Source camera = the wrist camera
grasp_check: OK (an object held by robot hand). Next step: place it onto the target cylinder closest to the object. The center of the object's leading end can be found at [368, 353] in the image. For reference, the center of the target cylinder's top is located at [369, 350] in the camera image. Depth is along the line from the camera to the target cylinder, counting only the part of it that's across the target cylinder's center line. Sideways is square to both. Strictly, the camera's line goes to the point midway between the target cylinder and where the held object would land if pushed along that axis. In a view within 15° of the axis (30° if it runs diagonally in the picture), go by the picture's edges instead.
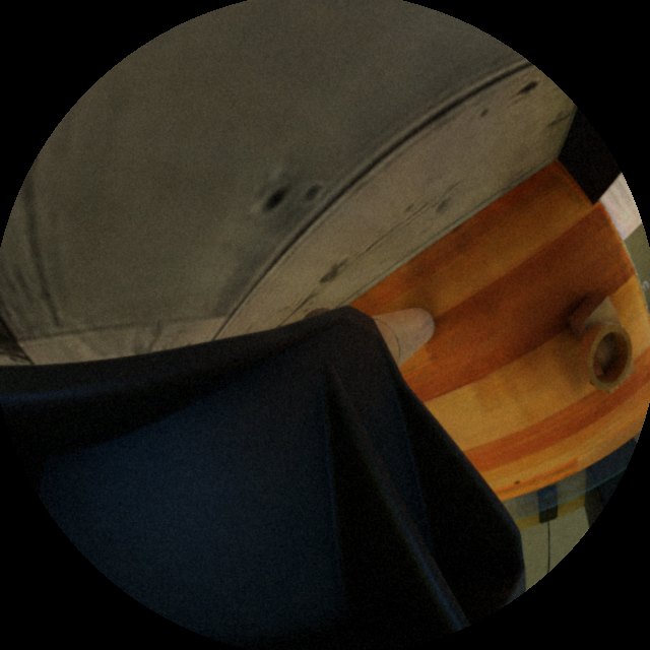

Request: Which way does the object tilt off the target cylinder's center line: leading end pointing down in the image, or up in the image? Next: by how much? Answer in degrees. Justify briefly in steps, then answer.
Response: Leading end at [368, 353]
10 mm back along its center line: [353, 353]
If it were straight, that would be at [357, 359]
The difference has a component of 7.6 px up in the image
At about 2.6 px/mm, that's 7.6 / 2.6 = 2.9 mm
Its back end leans asin(2.9 / 10) = 17° that way, so its leading end points down in the image
Final answer: 17° down
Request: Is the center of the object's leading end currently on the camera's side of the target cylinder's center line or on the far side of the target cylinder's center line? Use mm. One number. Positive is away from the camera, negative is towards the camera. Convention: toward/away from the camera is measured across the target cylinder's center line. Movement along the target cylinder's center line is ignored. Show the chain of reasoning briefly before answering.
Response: Leading end at [368, 353], target cylinder at [369, 350]
Gap along the axis ≈ 7.5 mm
Pushed straight on, it lands at [375, 350]
Its miss has a component of 6.2 px towards the camera
Scale that way ≈ 1.97 px/mm
Offset = 6.2 / 1.97 = 3.1 mm
Final answer: -3.1
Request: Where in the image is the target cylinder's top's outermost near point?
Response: [396, 336]
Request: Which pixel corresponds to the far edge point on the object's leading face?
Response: [344, 366]
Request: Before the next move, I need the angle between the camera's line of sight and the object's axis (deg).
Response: 36
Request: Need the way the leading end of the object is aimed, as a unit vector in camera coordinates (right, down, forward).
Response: [0.72, 0.13, 0.68]
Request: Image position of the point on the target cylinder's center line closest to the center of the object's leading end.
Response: [361, 354]
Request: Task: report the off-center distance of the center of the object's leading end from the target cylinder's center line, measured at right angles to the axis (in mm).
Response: 3.4
